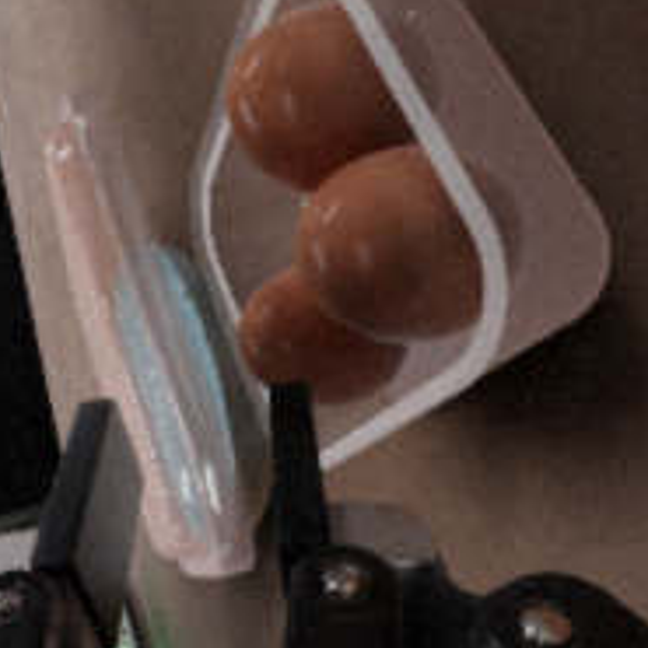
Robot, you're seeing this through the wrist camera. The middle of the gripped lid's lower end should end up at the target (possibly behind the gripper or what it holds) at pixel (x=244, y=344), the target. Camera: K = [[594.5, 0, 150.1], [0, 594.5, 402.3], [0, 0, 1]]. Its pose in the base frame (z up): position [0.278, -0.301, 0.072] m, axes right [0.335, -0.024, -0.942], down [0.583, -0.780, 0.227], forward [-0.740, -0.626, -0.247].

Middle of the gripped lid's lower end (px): (154, 364)
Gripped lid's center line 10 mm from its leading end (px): (115, 376)
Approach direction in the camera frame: [0.94, -0.23, 0.25]
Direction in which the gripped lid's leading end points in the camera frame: [0.95, -0.29, 0.11]
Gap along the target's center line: 26.1 mm
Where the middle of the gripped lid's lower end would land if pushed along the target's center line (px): (249, 343)
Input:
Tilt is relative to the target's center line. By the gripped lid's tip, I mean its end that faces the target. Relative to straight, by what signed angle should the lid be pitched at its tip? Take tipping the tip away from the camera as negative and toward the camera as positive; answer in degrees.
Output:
-8°
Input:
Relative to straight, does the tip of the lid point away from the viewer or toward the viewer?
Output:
toward
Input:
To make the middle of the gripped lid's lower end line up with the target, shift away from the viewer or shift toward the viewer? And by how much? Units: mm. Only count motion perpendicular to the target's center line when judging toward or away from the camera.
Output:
Unclear from this view: probably between 0.0 mm and 10.0 mm away. I'd look again from closer, or from another side.
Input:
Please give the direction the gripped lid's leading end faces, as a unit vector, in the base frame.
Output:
[0.07, 0.14, -0.99]
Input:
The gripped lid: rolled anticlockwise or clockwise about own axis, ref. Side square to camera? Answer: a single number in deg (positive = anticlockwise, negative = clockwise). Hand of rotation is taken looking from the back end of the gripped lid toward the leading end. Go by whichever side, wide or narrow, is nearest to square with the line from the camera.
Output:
18
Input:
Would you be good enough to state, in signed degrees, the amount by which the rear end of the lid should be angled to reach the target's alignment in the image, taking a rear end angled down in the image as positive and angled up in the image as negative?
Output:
-4°
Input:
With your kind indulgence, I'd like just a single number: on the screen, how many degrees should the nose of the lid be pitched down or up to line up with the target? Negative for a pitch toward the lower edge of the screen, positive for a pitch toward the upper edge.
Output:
-4°
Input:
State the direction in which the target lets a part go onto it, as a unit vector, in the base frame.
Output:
[0.00, 0.00, -1.00]
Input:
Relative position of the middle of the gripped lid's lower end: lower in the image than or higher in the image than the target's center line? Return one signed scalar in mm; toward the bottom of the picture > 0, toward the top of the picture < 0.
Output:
-0.1
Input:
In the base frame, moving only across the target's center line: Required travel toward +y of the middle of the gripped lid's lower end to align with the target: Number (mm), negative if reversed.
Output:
-2.1
